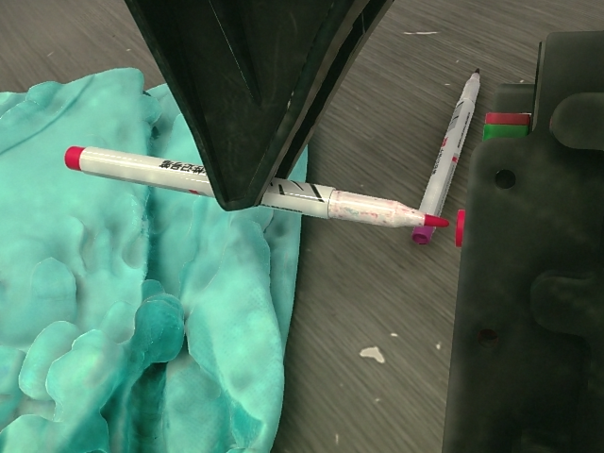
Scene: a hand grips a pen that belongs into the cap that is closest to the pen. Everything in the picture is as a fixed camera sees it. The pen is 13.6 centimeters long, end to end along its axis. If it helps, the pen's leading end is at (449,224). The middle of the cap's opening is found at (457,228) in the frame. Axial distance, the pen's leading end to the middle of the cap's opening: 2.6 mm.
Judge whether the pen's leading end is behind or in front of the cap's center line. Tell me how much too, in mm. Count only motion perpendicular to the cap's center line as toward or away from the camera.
Hard to tell from this view: probably between 0.0 mm and 27.0 mm behind. I'd look again from closer, or from another side.

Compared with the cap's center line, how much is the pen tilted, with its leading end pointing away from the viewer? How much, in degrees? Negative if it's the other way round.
+1.5

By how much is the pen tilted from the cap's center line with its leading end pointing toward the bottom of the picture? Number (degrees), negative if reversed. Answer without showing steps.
+5.3
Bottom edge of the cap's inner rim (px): (455,244)
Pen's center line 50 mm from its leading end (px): (291,196)
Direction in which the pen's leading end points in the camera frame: [0.94, 0.18, -0.29]
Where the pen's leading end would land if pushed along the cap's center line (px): (458,224)
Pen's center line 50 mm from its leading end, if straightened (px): (290,210)
